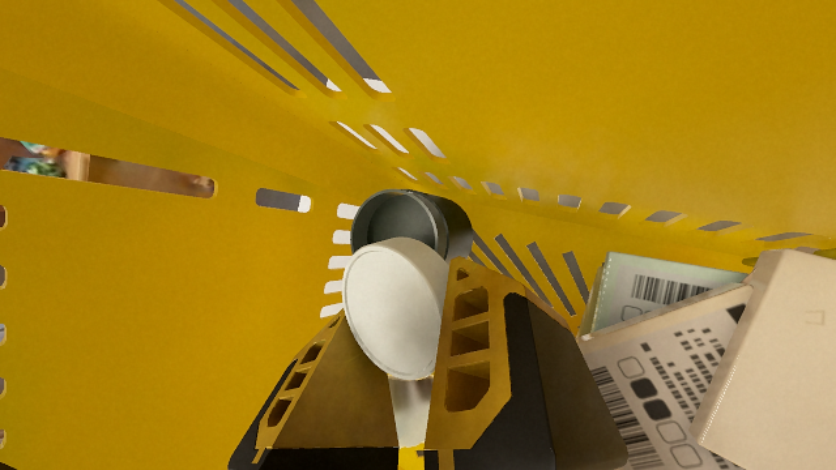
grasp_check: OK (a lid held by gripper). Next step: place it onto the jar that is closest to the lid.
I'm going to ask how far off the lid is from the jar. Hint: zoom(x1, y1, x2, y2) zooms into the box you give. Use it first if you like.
zoom(210, 30, 600, 420)
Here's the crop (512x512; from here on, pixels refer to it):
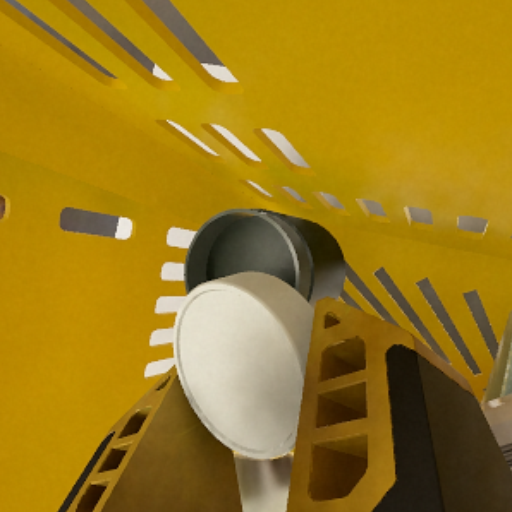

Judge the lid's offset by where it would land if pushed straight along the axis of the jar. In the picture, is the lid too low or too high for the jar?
It's too low in the picture.

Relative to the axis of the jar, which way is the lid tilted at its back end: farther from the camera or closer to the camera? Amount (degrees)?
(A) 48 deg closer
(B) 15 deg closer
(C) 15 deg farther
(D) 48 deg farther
C

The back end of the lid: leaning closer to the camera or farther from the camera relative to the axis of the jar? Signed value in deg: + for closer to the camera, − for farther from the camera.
-15

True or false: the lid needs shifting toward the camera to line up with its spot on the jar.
False

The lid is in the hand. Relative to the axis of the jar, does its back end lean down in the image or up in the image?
Down

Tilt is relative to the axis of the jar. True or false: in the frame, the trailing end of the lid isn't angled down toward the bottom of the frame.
False
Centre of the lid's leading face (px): (262, 353)
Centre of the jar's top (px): (237, 275)
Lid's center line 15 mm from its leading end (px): (229, 371)
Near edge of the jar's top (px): (297, 255)
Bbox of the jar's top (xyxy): [184, 208, 299, 341]
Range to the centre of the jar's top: 13.4 cm
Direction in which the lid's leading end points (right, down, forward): [0.62, -0.18, 0.77]
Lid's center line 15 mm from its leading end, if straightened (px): (238, 366)
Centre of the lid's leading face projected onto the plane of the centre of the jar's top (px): (274, 347)
